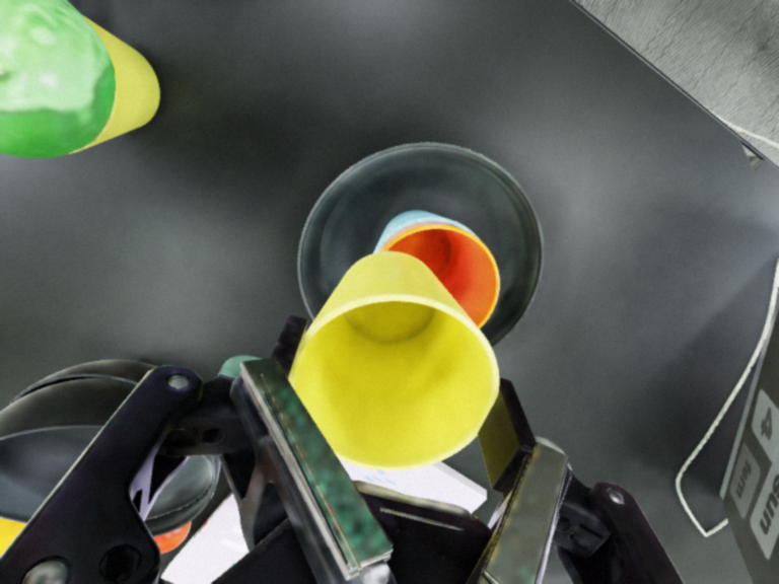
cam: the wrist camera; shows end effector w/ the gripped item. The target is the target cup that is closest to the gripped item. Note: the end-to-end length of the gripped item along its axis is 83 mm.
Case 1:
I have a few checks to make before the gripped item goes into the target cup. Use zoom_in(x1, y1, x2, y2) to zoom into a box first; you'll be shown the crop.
zoom_in(200, 90, 540, 430)
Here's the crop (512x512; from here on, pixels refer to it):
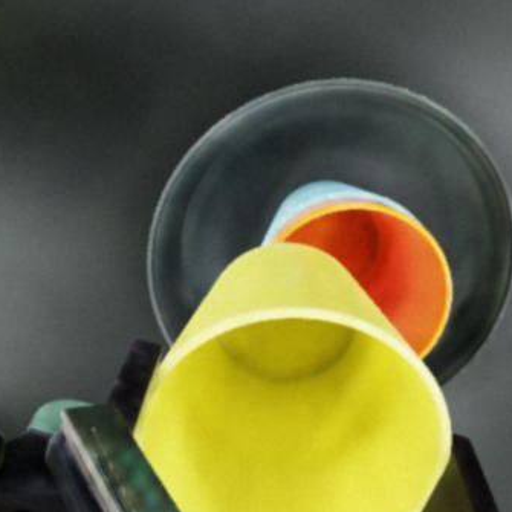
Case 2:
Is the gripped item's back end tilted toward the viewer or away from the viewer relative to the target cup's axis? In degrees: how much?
away, 1°
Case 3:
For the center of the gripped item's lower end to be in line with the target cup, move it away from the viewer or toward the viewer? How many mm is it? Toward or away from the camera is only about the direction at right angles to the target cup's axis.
away, 10 mm
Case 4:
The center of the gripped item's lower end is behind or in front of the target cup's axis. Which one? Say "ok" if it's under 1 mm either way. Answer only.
in front
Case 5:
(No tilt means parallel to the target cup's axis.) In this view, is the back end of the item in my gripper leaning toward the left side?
Yes
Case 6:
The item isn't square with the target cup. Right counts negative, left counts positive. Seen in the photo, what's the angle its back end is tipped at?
2°
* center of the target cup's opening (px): (352, 301)
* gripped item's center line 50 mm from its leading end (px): (288, 385)
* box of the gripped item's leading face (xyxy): [209, 241, 361, 379]
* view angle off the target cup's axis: 23°
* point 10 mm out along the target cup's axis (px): (356, 311)
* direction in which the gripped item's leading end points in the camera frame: [-0.02, -0.40, 0.92]
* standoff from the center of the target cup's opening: 18 mm
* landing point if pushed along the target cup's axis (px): (282, 296)
